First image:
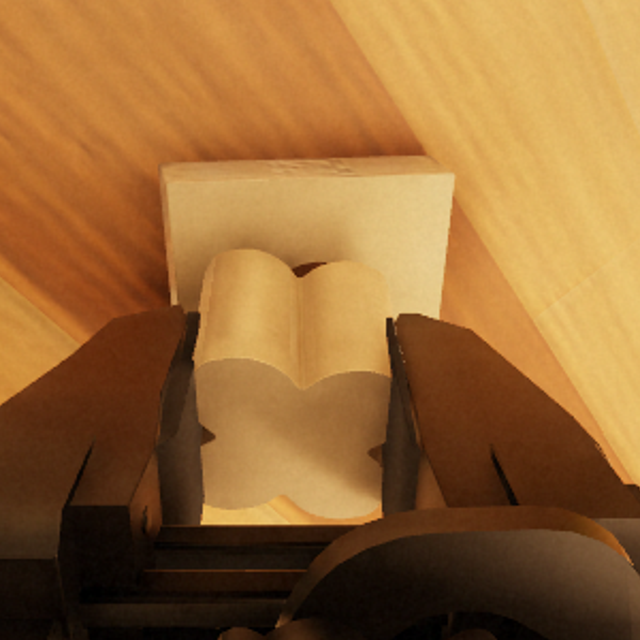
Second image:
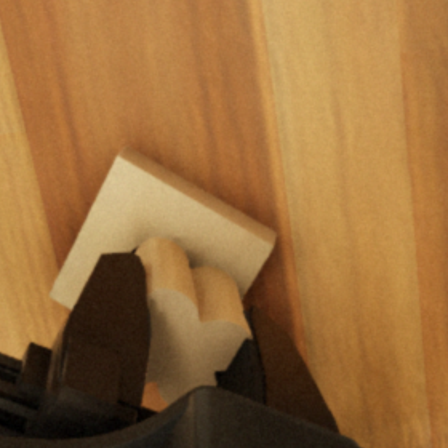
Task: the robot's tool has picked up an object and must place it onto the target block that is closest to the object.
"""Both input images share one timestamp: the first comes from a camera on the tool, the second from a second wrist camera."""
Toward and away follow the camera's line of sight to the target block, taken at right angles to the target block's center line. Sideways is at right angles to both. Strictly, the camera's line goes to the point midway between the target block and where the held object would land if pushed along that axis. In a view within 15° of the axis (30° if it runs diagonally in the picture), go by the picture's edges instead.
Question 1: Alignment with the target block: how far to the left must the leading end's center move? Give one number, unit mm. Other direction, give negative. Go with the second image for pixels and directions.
+5.3

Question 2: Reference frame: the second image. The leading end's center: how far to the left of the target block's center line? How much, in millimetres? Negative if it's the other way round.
-5.3

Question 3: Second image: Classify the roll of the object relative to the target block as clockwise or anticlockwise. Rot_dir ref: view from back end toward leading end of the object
clockwise

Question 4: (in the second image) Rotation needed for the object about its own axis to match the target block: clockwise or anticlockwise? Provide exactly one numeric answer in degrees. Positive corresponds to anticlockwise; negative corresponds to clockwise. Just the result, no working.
+7

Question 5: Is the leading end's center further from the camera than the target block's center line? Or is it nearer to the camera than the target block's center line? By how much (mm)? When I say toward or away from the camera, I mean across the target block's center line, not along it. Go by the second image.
1.0 mm further

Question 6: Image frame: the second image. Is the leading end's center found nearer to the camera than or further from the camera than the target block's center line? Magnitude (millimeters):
1.0 mm further

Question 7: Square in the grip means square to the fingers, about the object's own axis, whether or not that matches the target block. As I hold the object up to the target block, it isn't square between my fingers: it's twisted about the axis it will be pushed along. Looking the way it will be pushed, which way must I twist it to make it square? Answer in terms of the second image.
Counterclockwise

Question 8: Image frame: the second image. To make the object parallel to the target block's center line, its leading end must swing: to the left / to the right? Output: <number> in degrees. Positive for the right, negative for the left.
+15

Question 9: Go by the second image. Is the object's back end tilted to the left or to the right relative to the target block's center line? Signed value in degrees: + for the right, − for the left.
+15
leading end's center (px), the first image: (291, 328)
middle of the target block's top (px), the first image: (315, 312)
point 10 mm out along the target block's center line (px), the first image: (334, 343)
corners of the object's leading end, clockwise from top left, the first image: (206, 242), (396, 265), (363, 401), (195, 384)
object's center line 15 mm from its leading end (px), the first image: (291, 389)
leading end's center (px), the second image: (169, 295)
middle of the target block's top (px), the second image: (156, 274)
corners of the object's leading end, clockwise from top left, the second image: (151, 228), (244, 282), (186, 358), (95, 308)
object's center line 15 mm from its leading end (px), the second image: (174, 326)
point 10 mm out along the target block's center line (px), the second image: (147, 290)
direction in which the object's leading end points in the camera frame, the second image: [-0.03, -0.44, 0.90]
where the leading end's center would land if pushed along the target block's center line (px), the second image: (173, 286)
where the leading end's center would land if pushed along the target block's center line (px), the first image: (282, 312)

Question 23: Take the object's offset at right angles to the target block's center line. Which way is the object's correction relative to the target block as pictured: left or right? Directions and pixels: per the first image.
Right

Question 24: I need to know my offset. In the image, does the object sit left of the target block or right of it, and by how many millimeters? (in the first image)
Left of it, 4.4 mm
